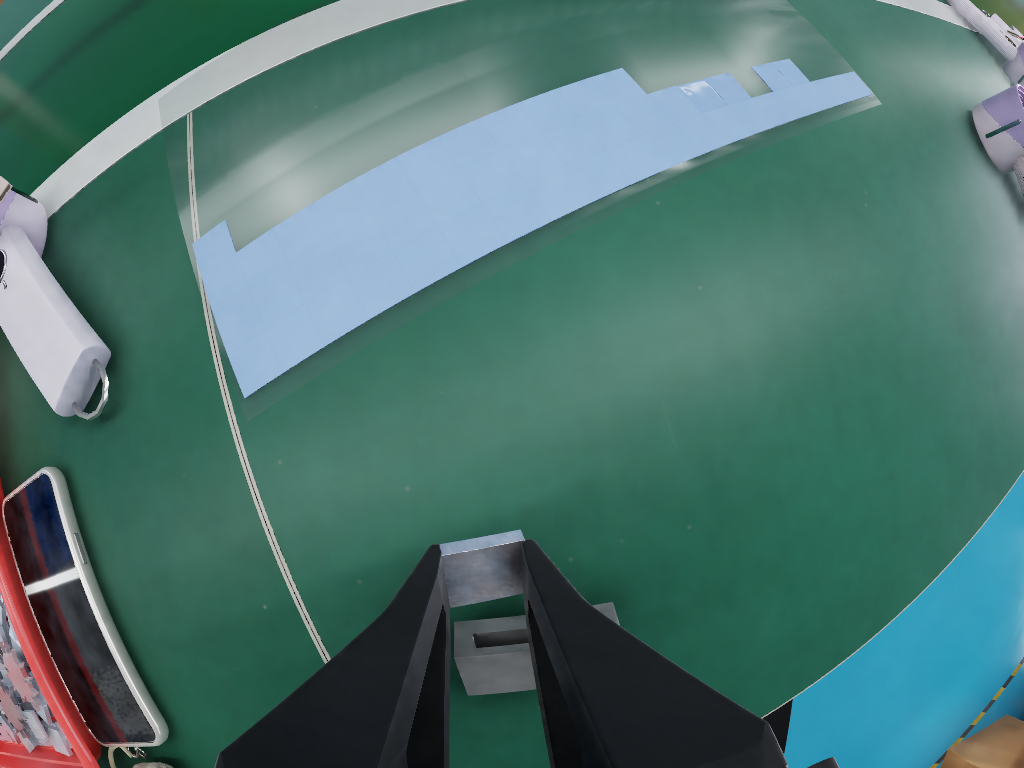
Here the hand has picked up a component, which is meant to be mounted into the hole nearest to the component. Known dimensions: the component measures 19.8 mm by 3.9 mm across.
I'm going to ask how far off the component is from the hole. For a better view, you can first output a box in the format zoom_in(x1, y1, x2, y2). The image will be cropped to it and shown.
zoom_in(400, 538, 630, 768)
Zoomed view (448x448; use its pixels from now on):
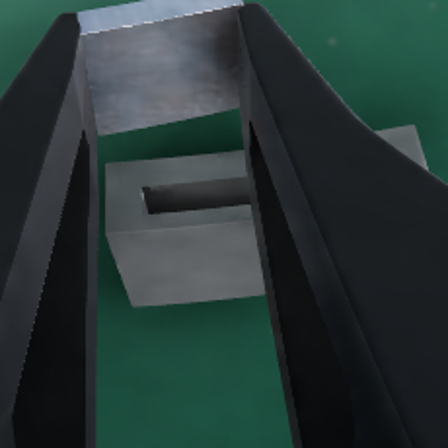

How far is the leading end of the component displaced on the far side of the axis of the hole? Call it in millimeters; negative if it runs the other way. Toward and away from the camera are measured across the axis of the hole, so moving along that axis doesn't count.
-5.6

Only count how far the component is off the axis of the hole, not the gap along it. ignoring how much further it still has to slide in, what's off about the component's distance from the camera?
it's too close

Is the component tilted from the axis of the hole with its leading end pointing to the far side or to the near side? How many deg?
near side, 1.4 degrees

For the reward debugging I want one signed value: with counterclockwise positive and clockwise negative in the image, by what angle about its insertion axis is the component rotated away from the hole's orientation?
10.6°

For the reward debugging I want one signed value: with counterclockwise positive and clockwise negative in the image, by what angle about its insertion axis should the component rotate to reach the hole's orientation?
-10.6°

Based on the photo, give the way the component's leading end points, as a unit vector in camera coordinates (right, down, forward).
[0.02, 0.91, 0.42]

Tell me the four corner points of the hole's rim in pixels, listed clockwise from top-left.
(141, 186), (271, 173), (276, 201), (142, 214)

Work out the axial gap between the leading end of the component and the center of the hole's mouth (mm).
31.6 mm

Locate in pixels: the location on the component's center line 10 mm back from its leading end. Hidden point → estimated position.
(164, 63)

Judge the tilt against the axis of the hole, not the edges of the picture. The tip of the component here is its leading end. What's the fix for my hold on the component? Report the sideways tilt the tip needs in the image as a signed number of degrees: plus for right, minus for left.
3.6°

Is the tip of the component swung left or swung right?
It's swung left.

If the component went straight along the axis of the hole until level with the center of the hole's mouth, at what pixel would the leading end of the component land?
(192, 226)

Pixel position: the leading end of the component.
(168, 111)

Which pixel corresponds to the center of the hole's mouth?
(207, 194)

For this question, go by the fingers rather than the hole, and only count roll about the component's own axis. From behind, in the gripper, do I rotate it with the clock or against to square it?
with

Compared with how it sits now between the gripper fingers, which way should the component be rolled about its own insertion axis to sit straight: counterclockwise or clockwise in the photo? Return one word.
clockwise
